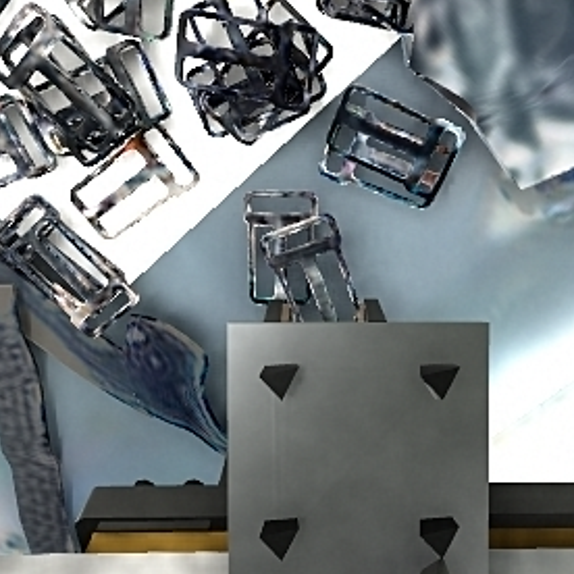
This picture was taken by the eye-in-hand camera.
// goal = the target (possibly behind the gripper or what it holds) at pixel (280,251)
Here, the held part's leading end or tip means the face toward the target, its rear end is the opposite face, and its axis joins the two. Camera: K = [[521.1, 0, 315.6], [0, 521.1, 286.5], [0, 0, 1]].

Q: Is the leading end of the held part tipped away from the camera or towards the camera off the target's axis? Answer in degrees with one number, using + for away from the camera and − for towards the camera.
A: -1
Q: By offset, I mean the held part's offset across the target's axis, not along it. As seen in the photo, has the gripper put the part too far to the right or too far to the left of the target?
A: It has put it too far to the right.
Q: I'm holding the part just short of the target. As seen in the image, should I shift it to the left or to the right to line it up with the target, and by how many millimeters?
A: To the left, 10.8 mm
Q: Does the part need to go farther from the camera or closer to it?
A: Closer to the camera, by 5.7 mm.
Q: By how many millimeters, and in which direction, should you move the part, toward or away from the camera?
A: 5.7 mm toward the camera
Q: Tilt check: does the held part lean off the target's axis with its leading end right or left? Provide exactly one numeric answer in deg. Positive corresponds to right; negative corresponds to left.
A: 0
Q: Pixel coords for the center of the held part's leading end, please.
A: [316, 280]
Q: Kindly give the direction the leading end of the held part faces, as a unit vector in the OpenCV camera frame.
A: [-0.02, -0.36, 0.93]
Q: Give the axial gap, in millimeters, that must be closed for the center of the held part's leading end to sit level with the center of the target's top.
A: 10.4 mm
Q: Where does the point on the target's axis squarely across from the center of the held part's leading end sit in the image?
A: [279, 260]
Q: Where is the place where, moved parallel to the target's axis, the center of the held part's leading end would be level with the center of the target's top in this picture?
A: [315, 270]
